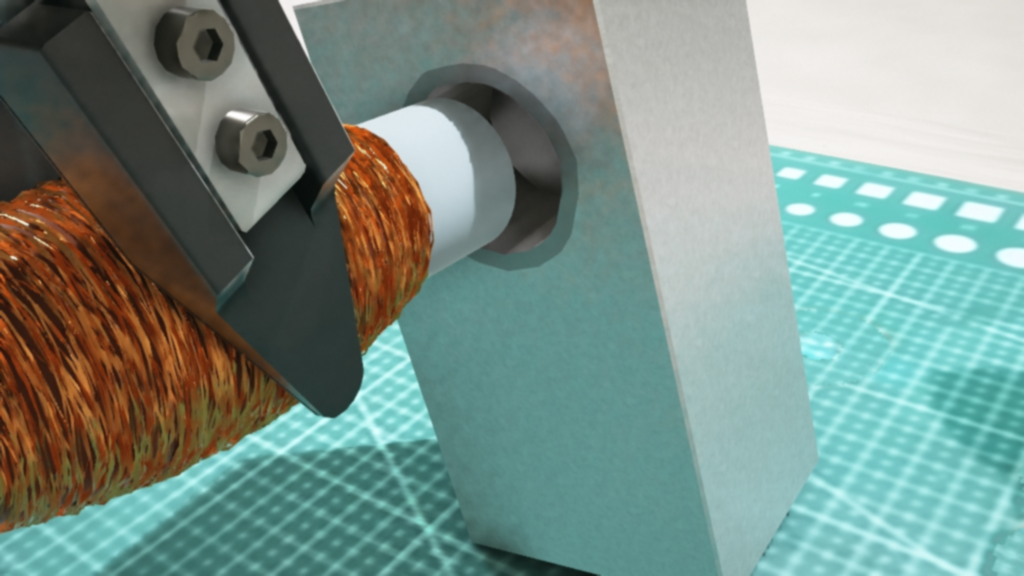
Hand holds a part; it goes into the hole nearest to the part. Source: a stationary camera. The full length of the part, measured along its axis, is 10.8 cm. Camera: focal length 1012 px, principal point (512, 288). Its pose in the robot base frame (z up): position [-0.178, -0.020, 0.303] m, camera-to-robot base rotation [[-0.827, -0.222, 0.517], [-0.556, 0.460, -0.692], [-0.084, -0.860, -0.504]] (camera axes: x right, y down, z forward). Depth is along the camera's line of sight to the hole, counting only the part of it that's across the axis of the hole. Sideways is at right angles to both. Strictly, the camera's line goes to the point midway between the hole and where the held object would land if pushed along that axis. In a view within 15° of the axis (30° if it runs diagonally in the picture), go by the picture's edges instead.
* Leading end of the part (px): (451, 174)
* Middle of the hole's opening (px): (484, 170)
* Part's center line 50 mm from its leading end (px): (204, 288)
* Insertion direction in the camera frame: [0.56, -0.46, 0.69]
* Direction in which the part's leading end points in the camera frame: [0.57, -0.36, 0.74]
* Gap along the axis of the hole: 4.1 mm
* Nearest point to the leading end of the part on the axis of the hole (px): (469, 179)
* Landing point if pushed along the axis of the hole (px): (466, 165)
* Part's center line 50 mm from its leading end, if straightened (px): (214, 326)

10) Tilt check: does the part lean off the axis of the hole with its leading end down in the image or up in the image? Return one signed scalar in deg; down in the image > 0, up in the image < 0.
5

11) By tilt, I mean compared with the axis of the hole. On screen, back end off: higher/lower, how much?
Higher, 5°

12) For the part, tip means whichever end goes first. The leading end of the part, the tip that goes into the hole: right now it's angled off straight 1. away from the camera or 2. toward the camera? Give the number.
1

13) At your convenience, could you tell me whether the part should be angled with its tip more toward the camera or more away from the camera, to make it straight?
Toward

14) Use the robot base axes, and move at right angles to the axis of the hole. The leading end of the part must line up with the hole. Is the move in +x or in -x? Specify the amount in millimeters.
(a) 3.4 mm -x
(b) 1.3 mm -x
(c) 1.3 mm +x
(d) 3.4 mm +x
a

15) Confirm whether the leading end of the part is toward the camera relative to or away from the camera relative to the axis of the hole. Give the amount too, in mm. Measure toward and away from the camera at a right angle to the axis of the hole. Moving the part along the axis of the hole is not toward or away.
Away, 2.6 mm

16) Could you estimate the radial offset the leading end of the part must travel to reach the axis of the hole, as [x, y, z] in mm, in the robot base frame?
[-3.4, 0.0, -0.3]
